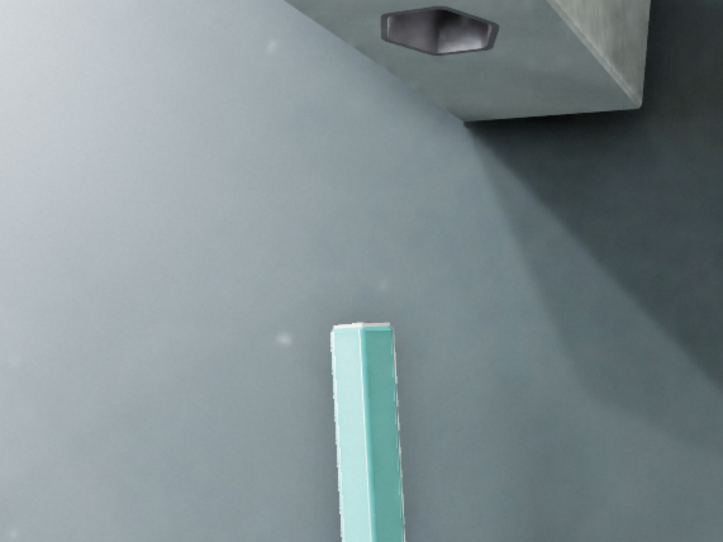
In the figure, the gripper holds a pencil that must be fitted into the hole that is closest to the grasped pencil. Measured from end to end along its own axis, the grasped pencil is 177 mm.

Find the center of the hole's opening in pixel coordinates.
(438, 32)

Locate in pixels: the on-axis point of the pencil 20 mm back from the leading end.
(371, 507)

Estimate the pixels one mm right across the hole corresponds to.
9.0

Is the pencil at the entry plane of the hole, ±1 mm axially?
No

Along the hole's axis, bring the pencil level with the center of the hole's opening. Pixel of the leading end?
(387, 20)

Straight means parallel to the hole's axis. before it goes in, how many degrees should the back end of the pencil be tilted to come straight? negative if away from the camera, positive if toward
+2°

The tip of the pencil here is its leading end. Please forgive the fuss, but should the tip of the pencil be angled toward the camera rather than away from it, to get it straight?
No

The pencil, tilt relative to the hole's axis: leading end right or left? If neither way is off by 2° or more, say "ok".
Left

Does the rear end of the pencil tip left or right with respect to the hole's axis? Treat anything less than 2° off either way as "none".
Right

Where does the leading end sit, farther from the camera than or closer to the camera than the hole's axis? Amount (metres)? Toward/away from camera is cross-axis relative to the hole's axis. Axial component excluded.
Closer, 0.0024 m

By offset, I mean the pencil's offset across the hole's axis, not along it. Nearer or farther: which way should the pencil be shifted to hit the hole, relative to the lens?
Farther
